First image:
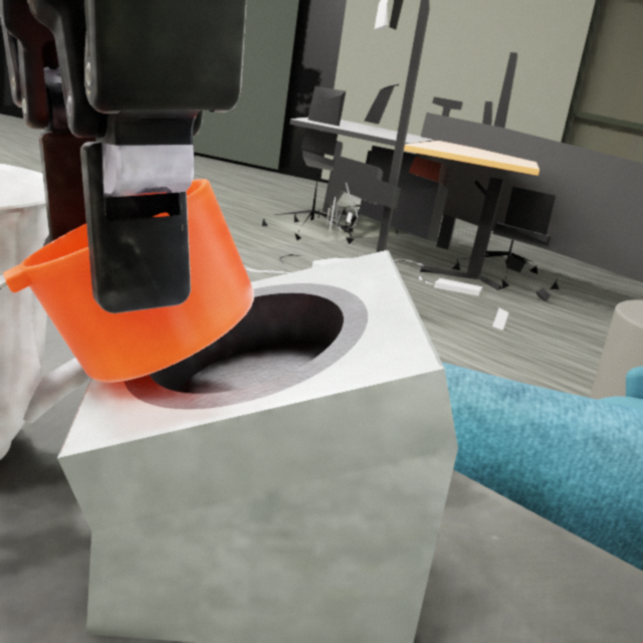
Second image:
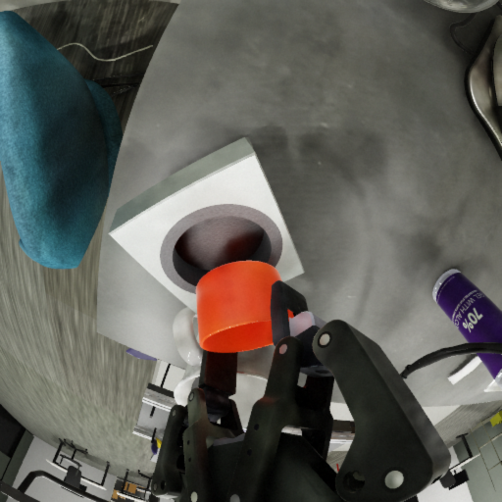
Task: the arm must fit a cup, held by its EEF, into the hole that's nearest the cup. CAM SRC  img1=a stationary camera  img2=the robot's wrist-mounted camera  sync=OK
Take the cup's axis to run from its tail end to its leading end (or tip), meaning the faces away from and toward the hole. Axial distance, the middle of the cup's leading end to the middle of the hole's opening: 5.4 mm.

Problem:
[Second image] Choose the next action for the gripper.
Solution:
Swing the cup's tail end 10 deg towards the camera, pivoting on its leading end. Shift the cup 5.3 mm left and 18.2 mm towards the camera. Then guide it straight in.
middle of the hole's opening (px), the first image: (245, 337)
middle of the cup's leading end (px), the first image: (174, 335)
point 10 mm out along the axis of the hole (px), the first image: (236, 306)
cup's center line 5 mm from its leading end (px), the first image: (166, 320)
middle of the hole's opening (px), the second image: (222, 257)
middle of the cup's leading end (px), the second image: (237, 283)
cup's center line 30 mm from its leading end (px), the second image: (247, 330)
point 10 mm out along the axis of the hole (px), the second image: (225, 270)
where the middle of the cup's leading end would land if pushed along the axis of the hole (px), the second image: (236, 276)
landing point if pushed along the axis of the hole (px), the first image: (180, 352)
